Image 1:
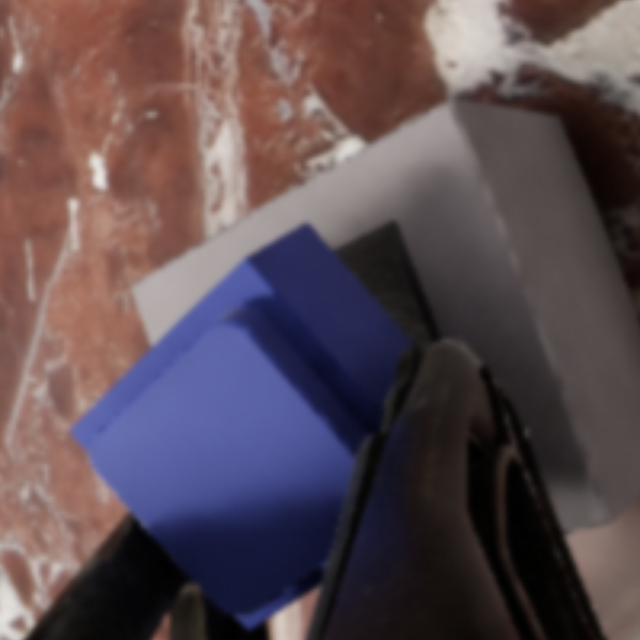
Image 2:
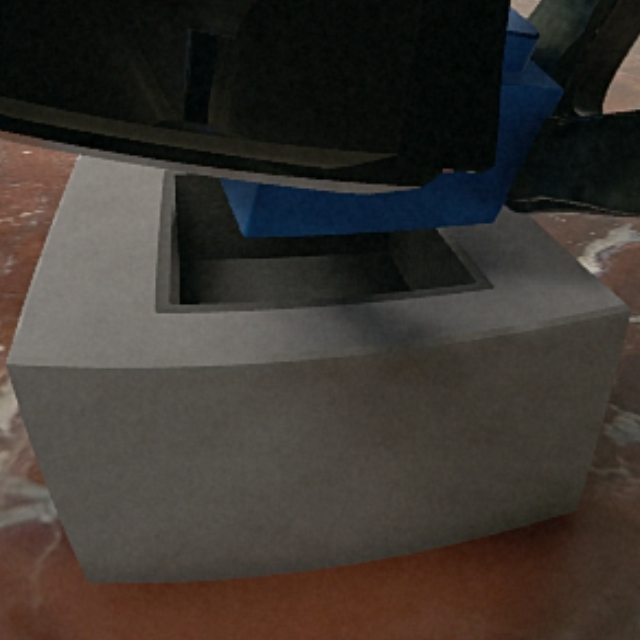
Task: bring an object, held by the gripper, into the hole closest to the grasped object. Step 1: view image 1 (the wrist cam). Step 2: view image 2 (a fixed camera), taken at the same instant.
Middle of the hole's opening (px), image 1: [338, 395]
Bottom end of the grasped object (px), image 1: [304, 398]
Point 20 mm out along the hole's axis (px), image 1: [243, 428]
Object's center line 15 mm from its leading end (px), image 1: [260, 446]
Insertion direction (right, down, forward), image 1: [0.61, -0.21, 0.76]
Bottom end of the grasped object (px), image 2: [327, 143]
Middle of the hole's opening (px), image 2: [303, 225]
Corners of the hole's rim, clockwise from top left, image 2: [173, 174], [393, 170], [477, 283], [169, 304]
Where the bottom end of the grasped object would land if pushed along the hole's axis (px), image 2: [324, 220]
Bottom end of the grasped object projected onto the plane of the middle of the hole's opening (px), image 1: [351, 382]
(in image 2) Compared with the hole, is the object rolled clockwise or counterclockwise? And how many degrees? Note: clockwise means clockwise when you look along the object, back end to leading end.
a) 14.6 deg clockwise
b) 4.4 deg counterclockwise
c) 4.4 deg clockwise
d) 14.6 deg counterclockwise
d
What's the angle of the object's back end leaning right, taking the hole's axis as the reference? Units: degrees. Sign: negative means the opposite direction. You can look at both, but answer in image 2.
15.1
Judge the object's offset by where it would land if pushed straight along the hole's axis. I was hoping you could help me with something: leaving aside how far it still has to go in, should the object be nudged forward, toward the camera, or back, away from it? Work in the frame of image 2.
forward
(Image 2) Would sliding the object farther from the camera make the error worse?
Yes
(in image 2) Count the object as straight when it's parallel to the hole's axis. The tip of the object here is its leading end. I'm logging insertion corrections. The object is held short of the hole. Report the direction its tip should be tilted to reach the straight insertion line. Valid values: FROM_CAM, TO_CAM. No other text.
TO_CAM
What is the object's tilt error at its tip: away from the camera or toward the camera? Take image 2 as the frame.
The tip is off by 12.0° away from the camera.
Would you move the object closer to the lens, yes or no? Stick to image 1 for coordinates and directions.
No
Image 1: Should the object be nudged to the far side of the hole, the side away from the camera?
Yes
